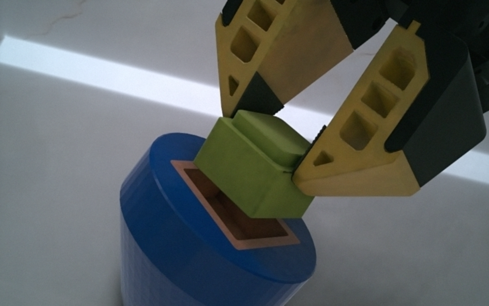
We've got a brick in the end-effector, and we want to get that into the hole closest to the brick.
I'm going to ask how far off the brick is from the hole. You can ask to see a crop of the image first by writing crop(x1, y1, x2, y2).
crop(140, 100, 330, 290)
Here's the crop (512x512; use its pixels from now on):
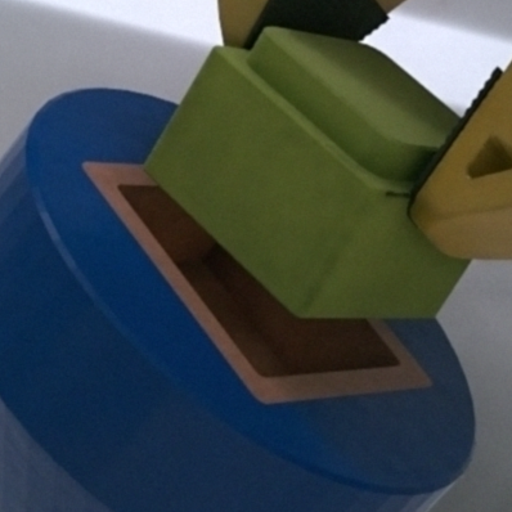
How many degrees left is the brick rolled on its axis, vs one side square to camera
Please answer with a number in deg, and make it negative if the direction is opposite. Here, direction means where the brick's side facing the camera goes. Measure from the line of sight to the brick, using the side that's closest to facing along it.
31
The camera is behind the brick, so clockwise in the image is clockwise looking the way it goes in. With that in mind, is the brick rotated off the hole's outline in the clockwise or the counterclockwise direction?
It's rotated off in the clockwise direction.
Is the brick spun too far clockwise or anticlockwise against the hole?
clockwise
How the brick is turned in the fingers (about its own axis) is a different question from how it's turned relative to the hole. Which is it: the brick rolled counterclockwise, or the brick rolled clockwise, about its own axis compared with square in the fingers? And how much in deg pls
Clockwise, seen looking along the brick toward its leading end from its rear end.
clockwise, 1 deg
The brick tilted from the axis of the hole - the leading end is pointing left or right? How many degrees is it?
right, 8 deg
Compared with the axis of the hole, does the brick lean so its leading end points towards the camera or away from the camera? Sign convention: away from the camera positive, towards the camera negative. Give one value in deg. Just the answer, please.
-4
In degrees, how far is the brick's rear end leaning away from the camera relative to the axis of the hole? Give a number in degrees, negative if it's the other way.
4
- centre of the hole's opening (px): [261, 277]
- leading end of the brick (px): [290, 244]
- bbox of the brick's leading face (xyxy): [138, 166, 437, 319]
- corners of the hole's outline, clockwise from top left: [113, 184], [263, 189], [403, 365], [260, 378]
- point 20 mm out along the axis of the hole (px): [354, 169]
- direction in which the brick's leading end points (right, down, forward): [-0.49, 0.82, 0.30]
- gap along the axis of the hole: 6 mm
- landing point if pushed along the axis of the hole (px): [262, 276]
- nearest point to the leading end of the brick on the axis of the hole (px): [289, 244]
